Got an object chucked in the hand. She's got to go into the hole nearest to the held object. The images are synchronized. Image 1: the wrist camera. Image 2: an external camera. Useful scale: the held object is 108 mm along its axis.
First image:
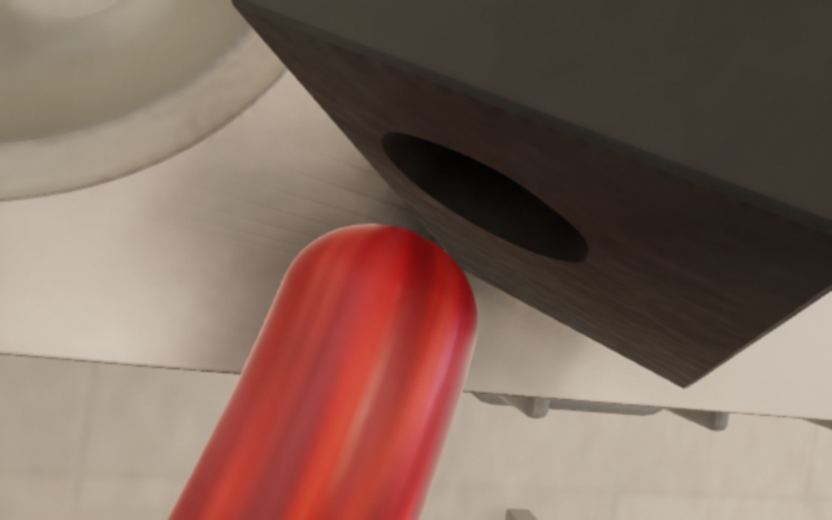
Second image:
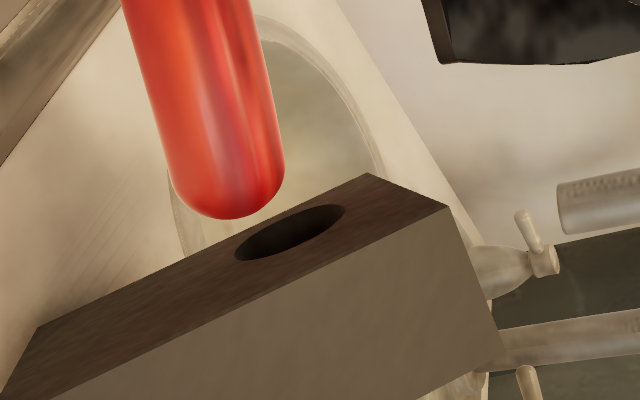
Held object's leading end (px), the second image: [243, 214]
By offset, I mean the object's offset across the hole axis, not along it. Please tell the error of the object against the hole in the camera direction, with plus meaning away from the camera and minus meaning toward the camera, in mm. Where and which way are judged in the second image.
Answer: +6.9 mm
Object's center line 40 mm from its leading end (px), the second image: [191, 41]
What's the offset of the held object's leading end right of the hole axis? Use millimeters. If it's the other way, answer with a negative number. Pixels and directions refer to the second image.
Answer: -8.0
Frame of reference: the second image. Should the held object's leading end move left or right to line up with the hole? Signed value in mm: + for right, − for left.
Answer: 8.0
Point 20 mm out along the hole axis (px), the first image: [392, 347]
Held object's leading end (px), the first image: [423, 241]
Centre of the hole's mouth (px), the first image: [481, 201]
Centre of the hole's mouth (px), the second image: [289, 230]
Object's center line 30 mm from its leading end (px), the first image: [307, 449]
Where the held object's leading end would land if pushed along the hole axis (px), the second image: [254, 239]
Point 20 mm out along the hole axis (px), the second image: [252, 148]
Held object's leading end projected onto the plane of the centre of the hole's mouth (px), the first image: [447, 201]
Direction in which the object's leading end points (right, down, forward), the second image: [0.24, 0.92, 0.30]
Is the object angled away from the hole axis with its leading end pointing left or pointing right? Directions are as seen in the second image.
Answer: Left
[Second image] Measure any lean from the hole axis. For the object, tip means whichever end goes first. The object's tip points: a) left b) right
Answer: a
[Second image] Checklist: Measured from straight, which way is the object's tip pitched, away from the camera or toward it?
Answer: The tip is pitched 5.9° away from the camera.
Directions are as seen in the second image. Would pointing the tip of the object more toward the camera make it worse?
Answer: No
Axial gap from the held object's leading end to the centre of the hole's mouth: 6.4 mm
